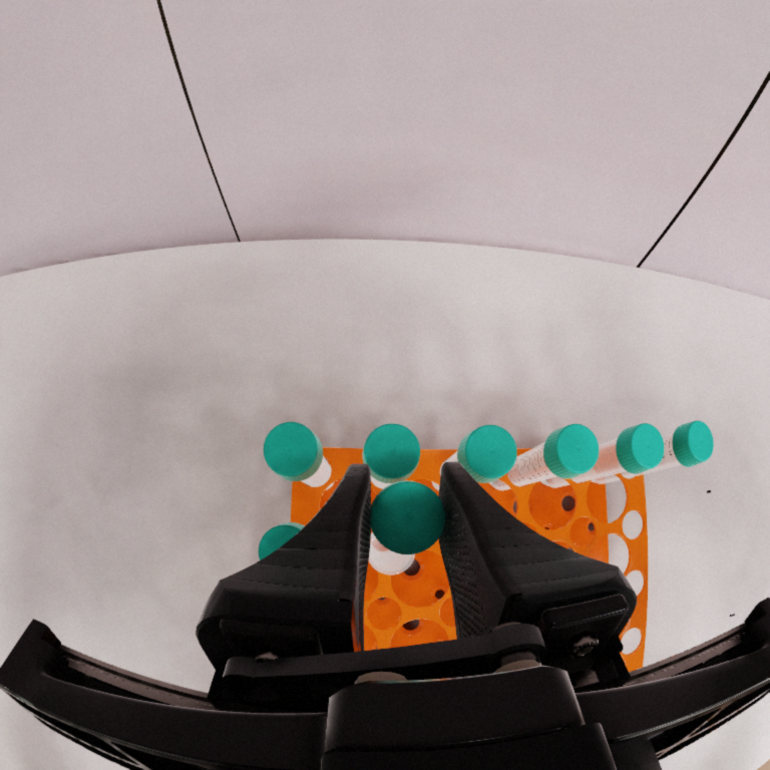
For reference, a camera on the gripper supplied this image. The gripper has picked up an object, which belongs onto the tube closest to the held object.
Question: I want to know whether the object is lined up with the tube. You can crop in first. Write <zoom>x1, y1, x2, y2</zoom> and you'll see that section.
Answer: <zoom>320, 440, 500, 620</zoom>
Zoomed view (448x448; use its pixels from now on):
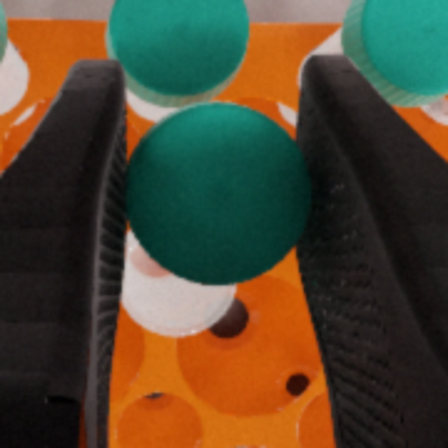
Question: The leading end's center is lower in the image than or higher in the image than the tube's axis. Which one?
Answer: Higher
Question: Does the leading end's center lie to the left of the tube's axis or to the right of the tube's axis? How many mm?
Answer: Right, 3 mm
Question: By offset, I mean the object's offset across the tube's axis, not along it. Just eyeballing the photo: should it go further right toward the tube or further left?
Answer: It should go further left.
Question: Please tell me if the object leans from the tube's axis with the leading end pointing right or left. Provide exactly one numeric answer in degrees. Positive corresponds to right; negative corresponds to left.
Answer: 2
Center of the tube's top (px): [177, 278]
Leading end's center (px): [214, 191]
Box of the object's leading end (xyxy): [123, 102, 304, 280]
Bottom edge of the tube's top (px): [177, 337]
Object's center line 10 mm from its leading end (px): [219, 194]
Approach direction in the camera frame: [-0.03, 0.34, 0.94]
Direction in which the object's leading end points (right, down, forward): [0.00, 0.30, 0.95]
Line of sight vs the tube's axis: 5°
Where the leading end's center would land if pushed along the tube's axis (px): [201, 192]
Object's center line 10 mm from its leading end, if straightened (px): [222, 190]
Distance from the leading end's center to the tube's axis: 12 mm
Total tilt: 3°
